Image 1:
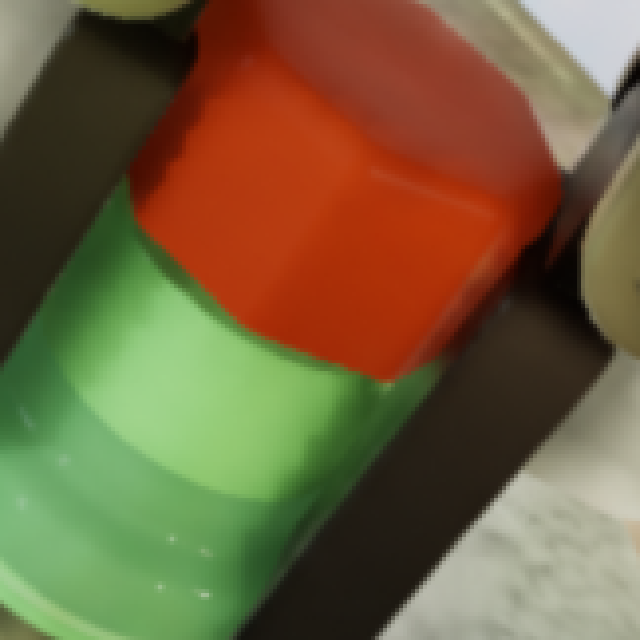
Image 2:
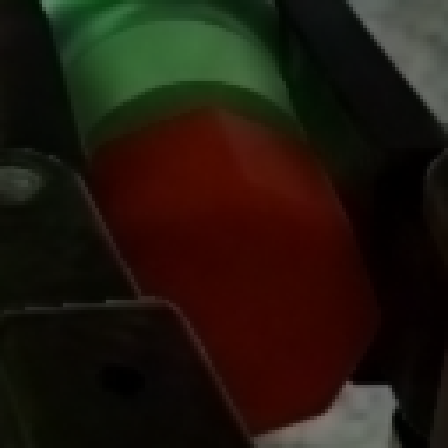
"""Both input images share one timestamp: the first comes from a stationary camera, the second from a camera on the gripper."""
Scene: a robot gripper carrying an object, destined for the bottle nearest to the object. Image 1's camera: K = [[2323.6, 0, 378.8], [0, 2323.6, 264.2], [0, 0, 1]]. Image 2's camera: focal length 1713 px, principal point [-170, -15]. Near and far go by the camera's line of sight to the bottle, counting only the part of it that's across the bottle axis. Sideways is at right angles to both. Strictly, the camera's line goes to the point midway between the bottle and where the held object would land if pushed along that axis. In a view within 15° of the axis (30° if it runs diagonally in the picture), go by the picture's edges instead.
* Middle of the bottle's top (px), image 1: [273, 251]
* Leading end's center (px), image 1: [291, 238]
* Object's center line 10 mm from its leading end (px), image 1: [375, 116]
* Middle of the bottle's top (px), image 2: [189, 194]
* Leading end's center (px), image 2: [197, 236]
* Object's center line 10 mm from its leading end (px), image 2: [223, 304]
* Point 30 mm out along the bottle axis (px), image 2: [276, 418]
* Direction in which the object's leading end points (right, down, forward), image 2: [-0.01, -0.40, 0.92]
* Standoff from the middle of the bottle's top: 0.003 m
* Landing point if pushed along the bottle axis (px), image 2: [190, 218]
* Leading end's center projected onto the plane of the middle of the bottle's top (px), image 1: [268, 270]

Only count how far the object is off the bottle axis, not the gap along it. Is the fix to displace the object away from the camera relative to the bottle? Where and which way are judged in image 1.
Yes
